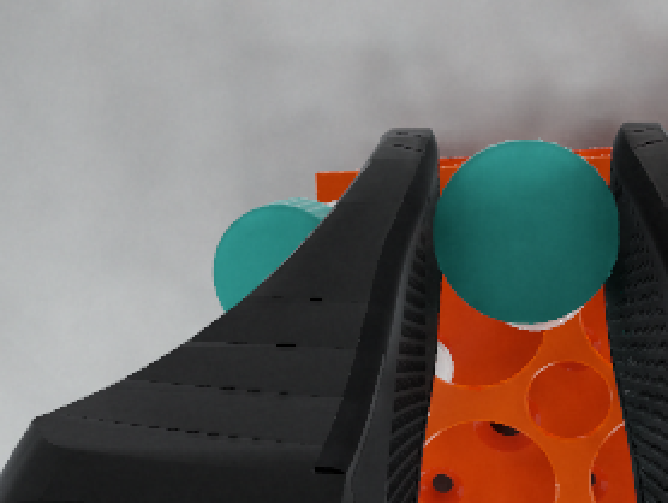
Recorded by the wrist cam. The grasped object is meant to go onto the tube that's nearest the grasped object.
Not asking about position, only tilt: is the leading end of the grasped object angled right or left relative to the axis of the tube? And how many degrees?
6° left
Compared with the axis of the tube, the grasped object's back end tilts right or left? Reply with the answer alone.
right
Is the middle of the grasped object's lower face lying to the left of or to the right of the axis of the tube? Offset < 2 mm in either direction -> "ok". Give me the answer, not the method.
ok
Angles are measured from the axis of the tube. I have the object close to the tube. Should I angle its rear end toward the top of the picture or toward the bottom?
Bottom
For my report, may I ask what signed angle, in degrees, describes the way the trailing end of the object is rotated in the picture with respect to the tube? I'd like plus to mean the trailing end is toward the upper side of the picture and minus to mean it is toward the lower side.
+3°
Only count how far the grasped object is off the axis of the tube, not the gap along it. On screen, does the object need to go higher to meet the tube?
No
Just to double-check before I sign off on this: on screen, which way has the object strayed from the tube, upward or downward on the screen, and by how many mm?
Upward, 8 mm
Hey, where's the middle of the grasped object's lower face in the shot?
(524, 227)
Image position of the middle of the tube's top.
(533, 271)
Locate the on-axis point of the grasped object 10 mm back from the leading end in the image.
(526, 232)
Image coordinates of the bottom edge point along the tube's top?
(533, 330)
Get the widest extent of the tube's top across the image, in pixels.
123
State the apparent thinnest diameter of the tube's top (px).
118
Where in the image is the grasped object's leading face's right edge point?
(613, 226)
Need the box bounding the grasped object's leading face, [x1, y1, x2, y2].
[435, 139, 613, 314]
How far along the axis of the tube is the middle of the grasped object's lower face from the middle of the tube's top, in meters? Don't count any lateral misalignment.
Unclear from nearly end-on: probably 0.012 to 0.027 m. A look from the side would help.
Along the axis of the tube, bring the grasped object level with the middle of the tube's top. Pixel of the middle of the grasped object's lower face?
(534, 215)
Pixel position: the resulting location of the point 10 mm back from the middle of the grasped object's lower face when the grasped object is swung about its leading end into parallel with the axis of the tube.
(517, 237)
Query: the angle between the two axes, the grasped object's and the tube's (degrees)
7
